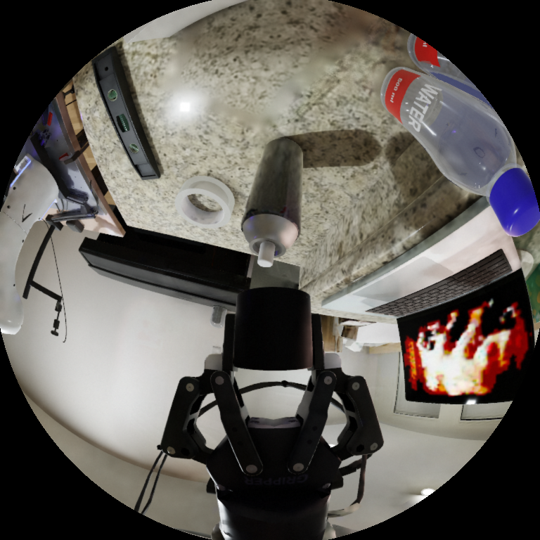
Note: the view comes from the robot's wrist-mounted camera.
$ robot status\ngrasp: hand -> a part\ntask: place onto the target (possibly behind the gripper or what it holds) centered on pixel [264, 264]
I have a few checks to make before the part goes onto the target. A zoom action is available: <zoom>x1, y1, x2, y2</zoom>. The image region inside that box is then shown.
<zoom>200, 230, 330, 360</zoom>
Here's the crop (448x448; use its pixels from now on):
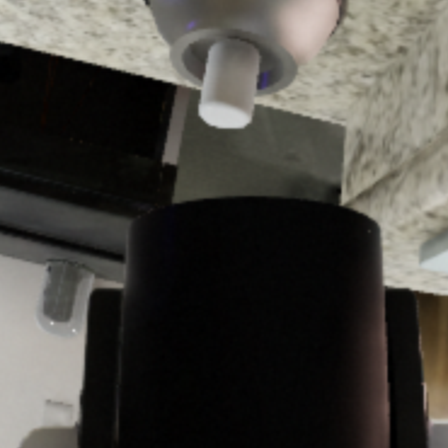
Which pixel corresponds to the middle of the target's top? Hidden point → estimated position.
x=224, y=118
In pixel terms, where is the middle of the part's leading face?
x=254, y=237
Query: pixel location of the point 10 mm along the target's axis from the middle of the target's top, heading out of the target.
x=218, y=160
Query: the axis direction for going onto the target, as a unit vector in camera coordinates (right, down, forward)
[0.13, -0.90, 0.42]
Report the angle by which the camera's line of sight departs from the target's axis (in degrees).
64 degrees
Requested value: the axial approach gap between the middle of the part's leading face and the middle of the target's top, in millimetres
27 mm
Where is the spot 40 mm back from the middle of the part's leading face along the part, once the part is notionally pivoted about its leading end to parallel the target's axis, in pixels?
x=228, y=435
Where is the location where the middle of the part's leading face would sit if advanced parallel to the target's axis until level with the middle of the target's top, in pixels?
x=269, y=120
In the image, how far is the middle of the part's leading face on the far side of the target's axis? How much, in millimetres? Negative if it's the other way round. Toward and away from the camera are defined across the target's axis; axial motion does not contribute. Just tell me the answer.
-2
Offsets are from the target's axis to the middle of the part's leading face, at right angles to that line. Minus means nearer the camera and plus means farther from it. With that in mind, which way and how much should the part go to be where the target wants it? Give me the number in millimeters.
+2 mm
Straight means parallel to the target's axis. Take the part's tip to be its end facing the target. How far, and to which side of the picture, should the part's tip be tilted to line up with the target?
6° to the right
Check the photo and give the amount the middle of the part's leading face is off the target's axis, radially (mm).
10 mm
